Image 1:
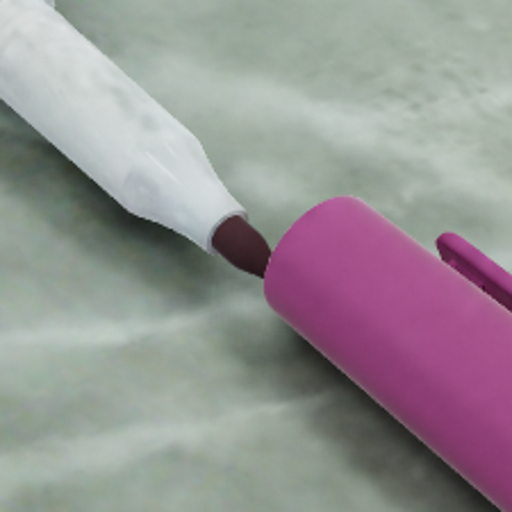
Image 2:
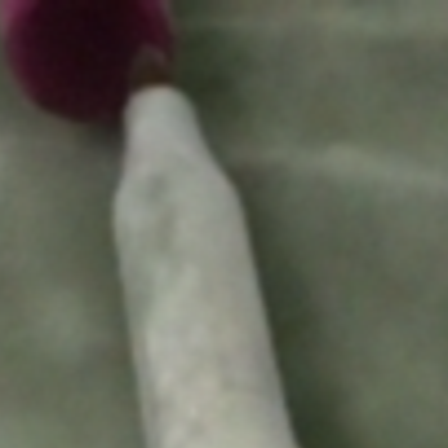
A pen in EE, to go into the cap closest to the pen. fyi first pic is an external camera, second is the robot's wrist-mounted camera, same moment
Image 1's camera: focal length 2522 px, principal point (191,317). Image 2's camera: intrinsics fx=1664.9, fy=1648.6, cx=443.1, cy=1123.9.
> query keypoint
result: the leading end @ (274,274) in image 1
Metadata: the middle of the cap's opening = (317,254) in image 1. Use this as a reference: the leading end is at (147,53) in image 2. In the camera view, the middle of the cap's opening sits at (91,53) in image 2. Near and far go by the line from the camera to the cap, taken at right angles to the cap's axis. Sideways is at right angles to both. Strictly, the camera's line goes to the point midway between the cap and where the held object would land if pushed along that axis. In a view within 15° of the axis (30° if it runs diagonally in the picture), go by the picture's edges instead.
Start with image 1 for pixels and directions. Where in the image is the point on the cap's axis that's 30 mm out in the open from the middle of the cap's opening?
(82,63)

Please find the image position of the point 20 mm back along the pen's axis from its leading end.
(116,133)

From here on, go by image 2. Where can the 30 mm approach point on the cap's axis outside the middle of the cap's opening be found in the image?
(164,430)

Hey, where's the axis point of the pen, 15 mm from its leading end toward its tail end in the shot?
(179,228)

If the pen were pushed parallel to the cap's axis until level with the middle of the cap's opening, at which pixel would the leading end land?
(145,43)

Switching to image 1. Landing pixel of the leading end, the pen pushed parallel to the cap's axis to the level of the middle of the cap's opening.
(281,280)

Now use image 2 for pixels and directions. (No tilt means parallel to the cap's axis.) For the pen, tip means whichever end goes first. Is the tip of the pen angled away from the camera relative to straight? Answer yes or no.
yes

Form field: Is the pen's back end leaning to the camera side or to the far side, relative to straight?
The back end leans 2° to the camera side.

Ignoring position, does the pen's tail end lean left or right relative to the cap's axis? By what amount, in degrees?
1° left

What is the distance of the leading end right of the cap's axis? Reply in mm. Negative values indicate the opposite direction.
4

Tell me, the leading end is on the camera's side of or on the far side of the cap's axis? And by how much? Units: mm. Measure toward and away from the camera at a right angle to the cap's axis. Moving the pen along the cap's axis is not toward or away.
0 mm

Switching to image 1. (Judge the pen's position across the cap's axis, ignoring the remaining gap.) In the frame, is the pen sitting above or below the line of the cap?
Below

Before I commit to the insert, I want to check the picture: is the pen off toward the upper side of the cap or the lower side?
It's off toward the lower side in the picture.
